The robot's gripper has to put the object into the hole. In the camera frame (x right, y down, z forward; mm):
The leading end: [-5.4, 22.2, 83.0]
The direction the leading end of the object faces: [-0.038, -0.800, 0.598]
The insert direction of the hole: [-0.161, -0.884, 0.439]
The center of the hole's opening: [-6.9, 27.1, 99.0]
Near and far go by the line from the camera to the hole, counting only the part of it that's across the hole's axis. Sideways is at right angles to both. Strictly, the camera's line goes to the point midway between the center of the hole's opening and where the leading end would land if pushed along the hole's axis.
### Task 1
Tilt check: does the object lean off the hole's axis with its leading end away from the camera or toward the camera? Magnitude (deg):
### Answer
away, 10°

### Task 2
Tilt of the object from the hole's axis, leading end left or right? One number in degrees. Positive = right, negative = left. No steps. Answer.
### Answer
7

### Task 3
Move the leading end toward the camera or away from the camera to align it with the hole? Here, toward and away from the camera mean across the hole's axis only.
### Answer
away

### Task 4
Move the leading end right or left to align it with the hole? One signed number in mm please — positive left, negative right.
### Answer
0
